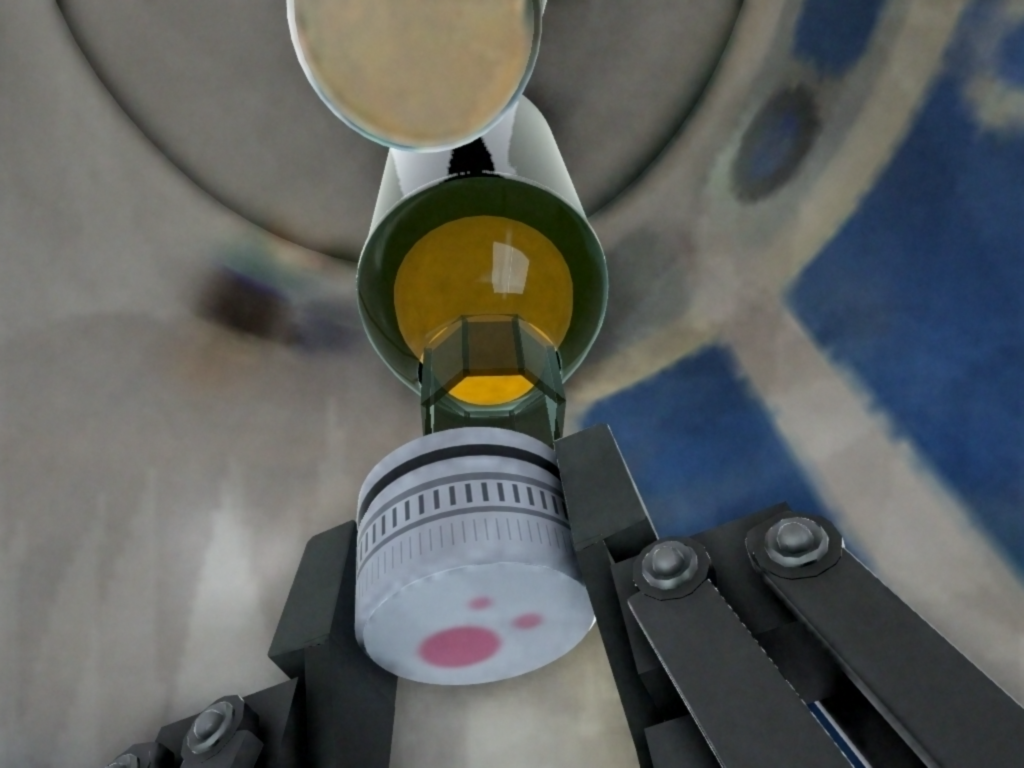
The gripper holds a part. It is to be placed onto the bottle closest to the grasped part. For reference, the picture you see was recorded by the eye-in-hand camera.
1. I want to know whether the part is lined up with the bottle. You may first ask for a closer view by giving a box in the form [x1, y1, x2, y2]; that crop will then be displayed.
[220, 280, 700, 760]
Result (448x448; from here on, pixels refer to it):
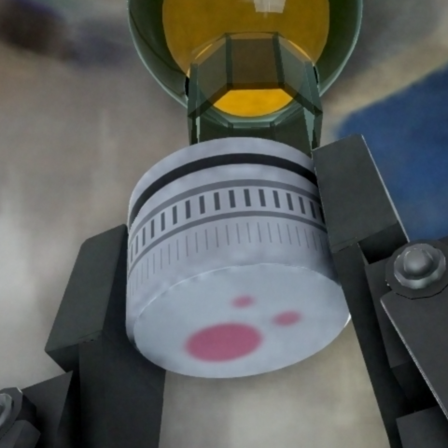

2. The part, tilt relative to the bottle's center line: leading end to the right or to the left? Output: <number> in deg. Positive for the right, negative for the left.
-4

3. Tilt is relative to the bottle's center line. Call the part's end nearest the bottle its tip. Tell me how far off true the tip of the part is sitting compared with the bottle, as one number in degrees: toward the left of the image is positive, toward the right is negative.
4°

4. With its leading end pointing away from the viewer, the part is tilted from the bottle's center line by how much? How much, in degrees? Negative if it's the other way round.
-3

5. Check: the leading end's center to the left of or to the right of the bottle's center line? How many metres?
left, 0.004 m

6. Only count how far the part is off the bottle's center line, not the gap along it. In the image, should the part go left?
No

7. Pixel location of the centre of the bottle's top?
(255, 135)

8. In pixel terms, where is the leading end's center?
(231, 208)

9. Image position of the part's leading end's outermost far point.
(234, 265)

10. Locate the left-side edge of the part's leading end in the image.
(129, 219)

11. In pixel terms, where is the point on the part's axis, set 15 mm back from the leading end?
(241, 301)

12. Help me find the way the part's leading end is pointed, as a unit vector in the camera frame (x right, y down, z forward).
[-0.14, -0.65, 0.75]

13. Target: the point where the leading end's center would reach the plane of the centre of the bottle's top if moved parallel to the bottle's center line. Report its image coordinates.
(229, 136)
